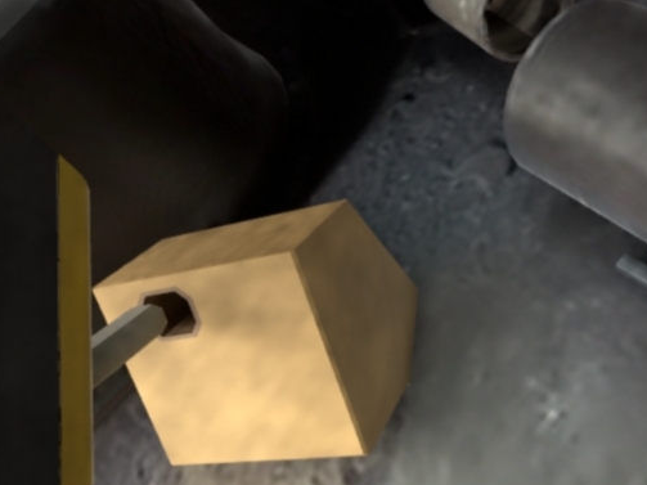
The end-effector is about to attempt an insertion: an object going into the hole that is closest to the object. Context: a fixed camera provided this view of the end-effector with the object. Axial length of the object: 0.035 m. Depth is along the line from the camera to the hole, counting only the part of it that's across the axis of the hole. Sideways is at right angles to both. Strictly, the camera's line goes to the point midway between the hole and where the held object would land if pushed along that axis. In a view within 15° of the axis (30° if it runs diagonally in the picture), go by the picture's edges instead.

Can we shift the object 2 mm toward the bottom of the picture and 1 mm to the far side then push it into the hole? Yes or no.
Yes. It's already straight, so go ahead.
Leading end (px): (152,316)
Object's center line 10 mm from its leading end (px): (117,342)
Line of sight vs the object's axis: 43°
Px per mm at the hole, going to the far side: 4.2
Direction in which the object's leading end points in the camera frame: [0.37, -0.37, 0.85]
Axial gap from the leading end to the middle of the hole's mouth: 4 mm
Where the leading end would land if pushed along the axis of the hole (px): (166,304)
